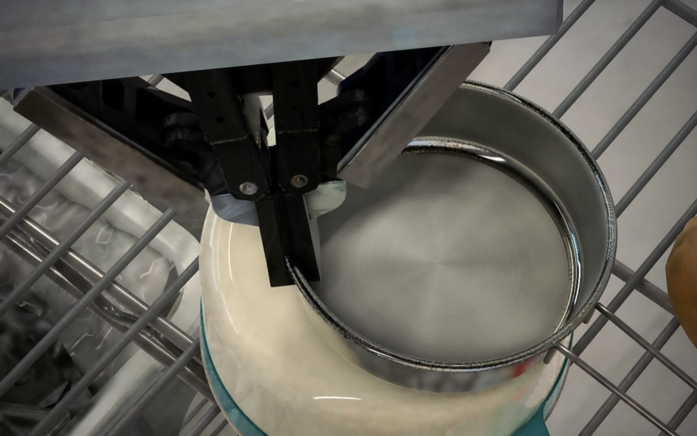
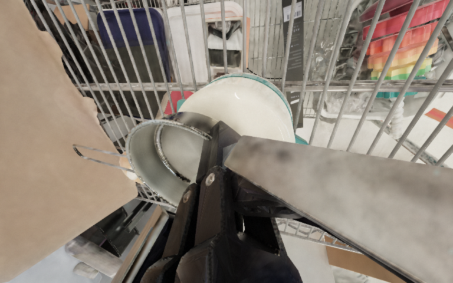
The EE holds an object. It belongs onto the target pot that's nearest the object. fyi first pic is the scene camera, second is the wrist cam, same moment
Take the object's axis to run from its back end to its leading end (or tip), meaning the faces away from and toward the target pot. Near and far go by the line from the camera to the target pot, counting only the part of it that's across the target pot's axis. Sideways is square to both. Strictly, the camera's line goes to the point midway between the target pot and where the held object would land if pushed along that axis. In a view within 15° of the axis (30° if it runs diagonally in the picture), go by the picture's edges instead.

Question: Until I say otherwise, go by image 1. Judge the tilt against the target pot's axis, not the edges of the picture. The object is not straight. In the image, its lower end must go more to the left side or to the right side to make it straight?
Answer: right
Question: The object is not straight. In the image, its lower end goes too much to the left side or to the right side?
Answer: left
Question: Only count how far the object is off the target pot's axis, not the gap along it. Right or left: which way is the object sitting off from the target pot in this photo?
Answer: right
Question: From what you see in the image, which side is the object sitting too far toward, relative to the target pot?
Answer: The right
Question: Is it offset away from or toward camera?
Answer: Toward
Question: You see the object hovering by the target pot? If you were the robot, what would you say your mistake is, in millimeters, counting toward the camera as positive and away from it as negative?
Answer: +14.7 mm
